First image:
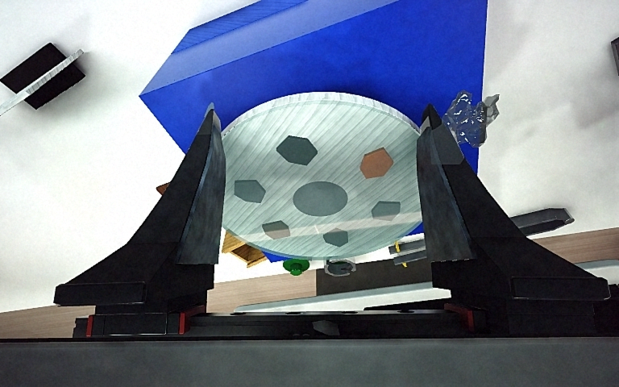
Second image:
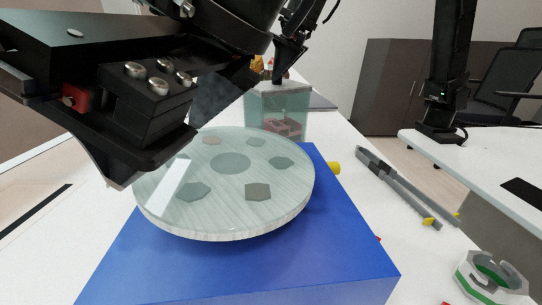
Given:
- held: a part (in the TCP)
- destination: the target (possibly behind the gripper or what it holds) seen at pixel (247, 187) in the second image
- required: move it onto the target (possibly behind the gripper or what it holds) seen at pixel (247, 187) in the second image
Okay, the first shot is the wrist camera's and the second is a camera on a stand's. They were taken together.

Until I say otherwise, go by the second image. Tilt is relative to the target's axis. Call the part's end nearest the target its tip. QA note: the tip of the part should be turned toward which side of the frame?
Right
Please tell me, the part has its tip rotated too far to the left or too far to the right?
Too far to the left.
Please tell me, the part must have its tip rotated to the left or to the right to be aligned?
To the right.
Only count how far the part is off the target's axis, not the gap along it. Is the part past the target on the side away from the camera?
No
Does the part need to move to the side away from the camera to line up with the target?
Yes
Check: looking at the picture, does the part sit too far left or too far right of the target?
Too far left
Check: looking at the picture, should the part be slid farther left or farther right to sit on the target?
Farther right
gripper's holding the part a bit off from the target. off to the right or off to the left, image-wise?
to the left
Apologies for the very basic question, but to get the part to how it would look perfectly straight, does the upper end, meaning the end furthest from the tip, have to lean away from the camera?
Yes
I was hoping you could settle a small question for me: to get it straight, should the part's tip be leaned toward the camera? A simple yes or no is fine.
Yes
